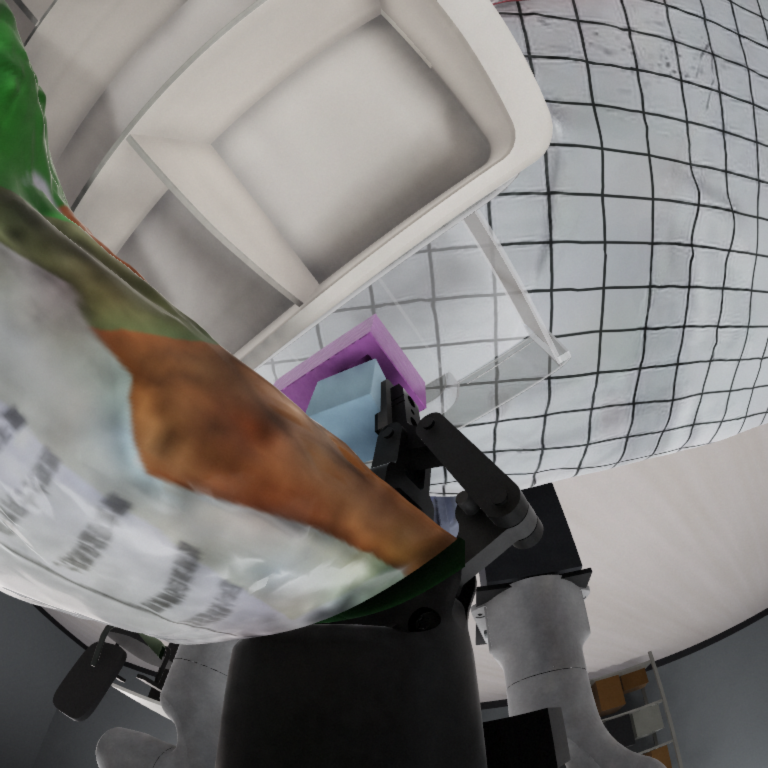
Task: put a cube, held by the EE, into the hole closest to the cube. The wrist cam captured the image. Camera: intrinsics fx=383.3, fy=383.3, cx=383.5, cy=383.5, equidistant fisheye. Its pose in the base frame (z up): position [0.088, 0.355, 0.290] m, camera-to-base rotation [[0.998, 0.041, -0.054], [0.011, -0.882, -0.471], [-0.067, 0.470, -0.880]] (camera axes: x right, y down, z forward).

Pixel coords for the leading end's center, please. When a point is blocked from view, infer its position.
[360, 396]
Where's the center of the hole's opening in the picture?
[361, 394]
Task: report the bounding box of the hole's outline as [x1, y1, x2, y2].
[316, 353, 405, 431]
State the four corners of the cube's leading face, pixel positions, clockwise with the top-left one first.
[317, 381], [375, 357], [402, 410], [347, 429]
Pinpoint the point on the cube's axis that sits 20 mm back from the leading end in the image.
[356, 417]
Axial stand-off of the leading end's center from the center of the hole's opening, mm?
8.3 mm
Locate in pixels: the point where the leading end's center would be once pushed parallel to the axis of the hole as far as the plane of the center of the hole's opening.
[362, 388]
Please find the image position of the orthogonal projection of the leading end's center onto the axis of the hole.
[359, 402]
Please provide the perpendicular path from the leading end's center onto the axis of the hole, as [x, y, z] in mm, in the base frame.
[-0.7, -4.0, 0.0]
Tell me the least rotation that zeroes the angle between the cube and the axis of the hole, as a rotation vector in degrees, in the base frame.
[-2, -1, 0]
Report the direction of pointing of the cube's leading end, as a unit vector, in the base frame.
[-0.02, 0.03, -1.00]
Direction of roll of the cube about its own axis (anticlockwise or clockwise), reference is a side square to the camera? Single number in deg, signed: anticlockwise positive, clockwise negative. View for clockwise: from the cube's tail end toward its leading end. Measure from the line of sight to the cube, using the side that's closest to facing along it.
36
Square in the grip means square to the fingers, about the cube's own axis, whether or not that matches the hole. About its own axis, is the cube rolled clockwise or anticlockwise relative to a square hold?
clockwise
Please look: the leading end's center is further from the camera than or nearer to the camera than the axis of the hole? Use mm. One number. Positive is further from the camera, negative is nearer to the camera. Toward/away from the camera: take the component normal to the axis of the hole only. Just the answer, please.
-4.1
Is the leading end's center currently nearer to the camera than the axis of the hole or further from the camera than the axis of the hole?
nearer
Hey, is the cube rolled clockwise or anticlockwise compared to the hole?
clockwise
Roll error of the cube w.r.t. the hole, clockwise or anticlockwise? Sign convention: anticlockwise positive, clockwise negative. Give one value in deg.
-10
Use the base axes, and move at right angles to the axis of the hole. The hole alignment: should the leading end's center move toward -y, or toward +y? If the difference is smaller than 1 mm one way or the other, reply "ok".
-y
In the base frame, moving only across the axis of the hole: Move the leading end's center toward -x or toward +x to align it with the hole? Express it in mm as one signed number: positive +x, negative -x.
-0.7
